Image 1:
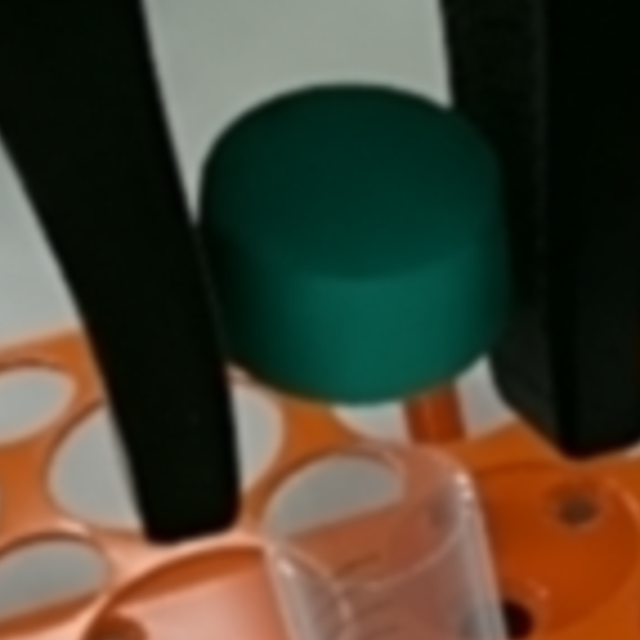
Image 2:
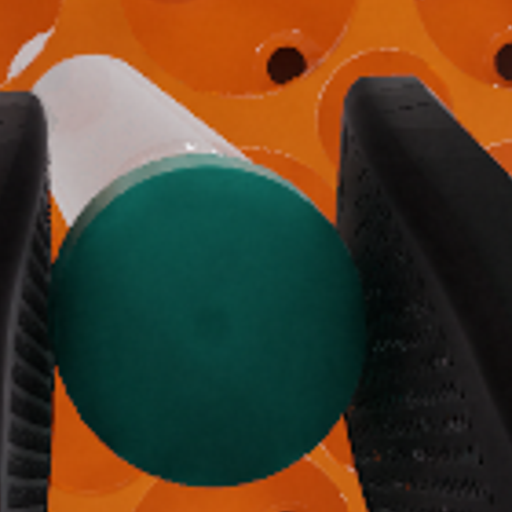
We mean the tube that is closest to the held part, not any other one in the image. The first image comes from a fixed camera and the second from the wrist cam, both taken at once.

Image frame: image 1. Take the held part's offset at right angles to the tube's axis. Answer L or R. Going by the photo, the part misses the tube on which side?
R
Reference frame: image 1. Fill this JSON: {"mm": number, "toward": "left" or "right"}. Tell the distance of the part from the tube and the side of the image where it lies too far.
{"mm": 2.9, "toward": "right"}
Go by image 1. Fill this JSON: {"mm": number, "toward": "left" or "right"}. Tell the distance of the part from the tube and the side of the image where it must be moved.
{"mm": 2.9, "toward": "left"}
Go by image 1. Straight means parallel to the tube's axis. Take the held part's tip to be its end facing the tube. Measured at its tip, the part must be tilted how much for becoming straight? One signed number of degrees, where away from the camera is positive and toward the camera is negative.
-10°
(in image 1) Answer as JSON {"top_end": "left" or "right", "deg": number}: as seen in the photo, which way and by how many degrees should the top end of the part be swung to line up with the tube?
{"top_end": "left", "deg": 8}
